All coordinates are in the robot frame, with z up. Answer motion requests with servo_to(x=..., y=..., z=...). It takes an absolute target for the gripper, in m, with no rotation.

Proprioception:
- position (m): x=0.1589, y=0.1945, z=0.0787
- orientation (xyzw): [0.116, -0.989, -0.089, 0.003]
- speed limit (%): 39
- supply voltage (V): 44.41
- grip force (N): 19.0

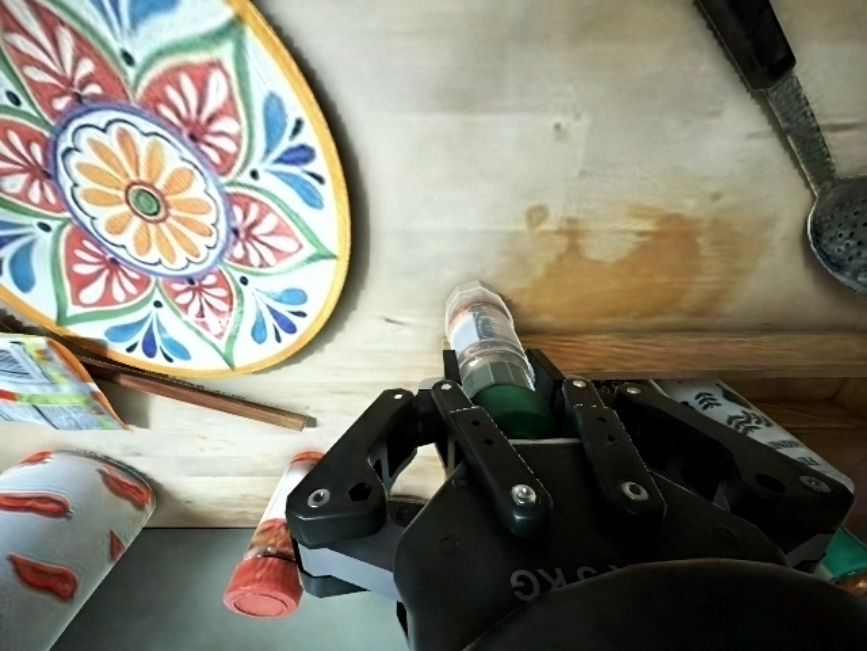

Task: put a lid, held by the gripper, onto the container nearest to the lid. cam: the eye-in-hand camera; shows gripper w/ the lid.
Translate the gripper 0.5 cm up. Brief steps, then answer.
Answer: Now at x=0.1589, y=0.1945, z=0.0787
Move by x=0.0000, y=0.0000, z=0.0050
x: 0.1589 + 0.0000 = 0.1589
y: 0.1945 + 0.0000 = 0.1945
z: 0.0787 + 0.0050 = 0.0837
Answer: servo_to(x=0.1589, y=0.1945, z=0.0837)

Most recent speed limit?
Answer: 39%

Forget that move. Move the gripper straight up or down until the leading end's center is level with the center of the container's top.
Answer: servo_to(x=0.1589, y=0.1945, z=0.0758)
